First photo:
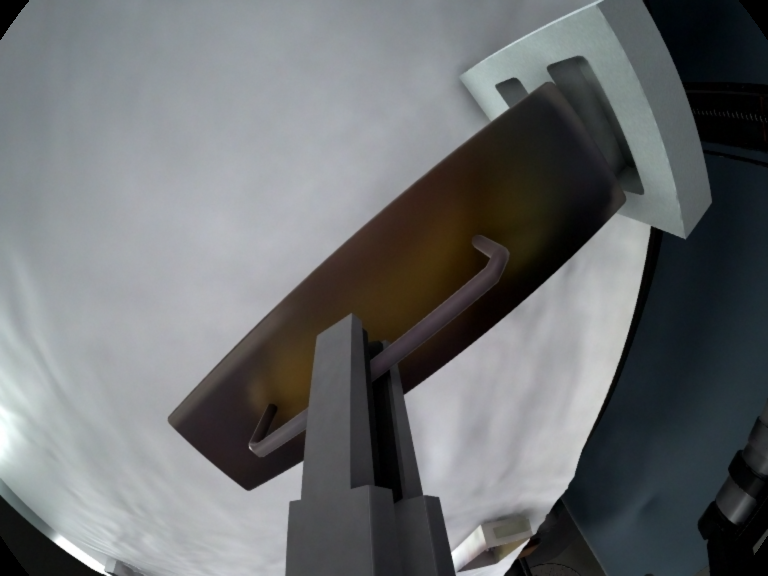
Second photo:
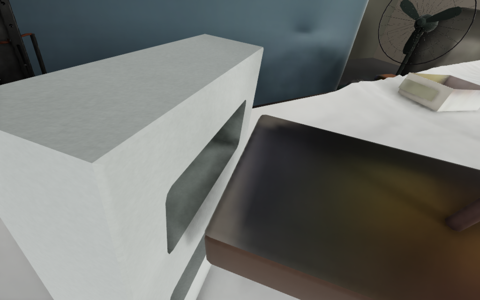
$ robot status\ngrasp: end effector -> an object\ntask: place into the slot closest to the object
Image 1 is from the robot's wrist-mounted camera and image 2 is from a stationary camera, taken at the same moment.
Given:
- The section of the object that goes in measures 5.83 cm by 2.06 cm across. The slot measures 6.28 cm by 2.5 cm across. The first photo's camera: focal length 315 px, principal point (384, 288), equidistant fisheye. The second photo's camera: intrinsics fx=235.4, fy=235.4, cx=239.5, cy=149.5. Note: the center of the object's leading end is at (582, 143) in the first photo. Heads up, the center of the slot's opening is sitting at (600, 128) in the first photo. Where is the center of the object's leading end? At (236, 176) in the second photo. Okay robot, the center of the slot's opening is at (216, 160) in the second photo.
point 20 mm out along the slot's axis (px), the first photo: (571, 153)
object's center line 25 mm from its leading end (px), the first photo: (545, 175)
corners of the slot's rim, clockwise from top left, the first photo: (544, 66), (583, 53), (646, 196), (606, 186)
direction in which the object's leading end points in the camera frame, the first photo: [0.76, -0.64, -0.15]
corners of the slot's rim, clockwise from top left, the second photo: (247, 97), (238, 145), (167, 258), (165, 193)
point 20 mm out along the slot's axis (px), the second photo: (271, 178)
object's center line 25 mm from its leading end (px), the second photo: (303, 197)
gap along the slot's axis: 7.6 mm
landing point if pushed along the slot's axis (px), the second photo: (217, 170)
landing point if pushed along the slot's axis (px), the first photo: (592, 134)

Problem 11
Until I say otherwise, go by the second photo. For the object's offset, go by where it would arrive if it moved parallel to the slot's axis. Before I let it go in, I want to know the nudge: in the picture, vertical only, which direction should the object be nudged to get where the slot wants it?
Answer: Up

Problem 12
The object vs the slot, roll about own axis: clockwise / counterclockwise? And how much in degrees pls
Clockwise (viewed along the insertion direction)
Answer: 11.8 degrees counterclockwise

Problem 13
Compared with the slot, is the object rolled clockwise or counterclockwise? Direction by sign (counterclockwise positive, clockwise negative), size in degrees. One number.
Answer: 11.8

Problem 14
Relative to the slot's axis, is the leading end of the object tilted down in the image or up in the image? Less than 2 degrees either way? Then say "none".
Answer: none

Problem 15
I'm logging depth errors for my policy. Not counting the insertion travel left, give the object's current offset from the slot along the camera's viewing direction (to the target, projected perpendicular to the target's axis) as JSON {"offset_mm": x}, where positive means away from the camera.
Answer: {"offset_mm": 6.6}

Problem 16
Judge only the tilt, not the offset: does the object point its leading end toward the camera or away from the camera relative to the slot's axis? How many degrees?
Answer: 1.0 degrees away

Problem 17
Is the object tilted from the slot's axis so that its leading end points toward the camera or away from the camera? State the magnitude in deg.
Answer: 1.0 degrees away

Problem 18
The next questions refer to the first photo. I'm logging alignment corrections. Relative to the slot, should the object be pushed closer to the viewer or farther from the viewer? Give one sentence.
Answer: It should be pushed closer to the viewer.

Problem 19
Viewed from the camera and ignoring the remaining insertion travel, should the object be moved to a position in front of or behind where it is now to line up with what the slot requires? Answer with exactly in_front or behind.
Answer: in_front
